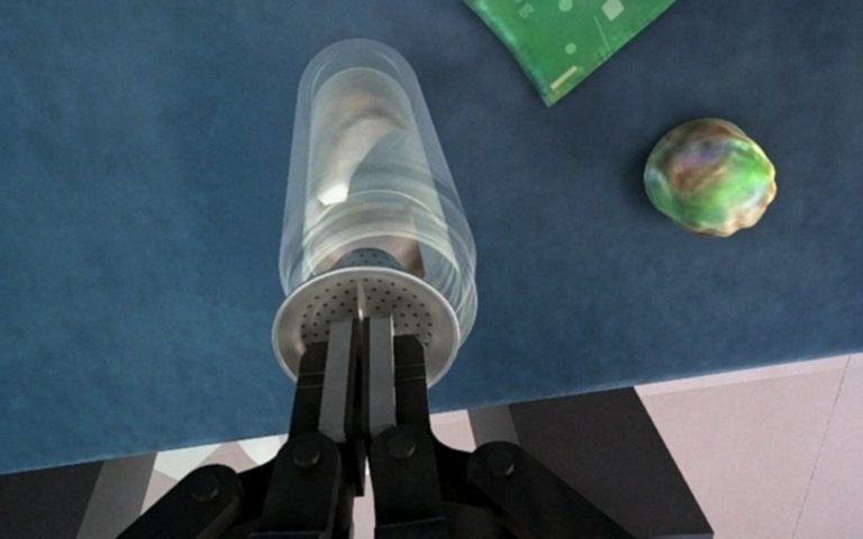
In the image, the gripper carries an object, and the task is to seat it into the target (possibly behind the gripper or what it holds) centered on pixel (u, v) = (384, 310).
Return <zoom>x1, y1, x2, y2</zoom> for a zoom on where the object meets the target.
<zoom>170, 90, 530, 450</zoom>
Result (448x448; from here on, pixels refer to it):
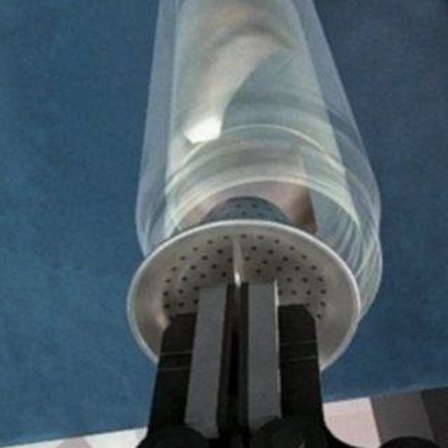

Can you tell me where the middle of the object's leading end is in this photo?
(246, 232)

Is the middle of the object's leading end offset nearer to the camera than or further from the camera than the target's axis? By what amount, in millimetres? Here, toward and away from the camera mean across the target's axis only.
Nearer, 13.3 mm

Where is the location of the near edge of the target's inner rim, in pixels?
(257, 181)

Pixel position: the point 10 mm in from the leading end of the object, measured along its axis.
(245, 260)

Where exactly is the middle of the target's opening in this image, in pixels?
(266, 274)

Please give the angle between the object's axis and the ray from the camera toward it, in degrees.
37°

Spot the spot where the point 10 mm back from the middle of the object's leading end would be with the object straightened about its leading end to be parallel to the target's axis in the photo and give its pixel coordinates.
(248, 256)

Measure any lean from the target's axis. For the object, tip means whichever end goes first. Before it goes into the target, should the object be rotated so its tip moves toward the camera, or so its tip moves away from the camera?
It should be rotated so its tip moves away from the camera.

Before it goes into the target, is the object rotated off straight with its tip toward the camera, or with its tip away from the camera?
It's rotated with its tip toward the camera.

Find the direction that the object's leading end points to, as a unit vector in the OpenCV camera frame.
[-0.06, -0.59, 0.81]

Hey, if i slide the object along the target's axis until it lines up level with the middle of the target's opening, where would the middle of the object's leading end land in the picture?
(245, 227)

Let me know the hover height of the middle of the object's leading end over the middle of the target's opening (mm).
2.6 mm
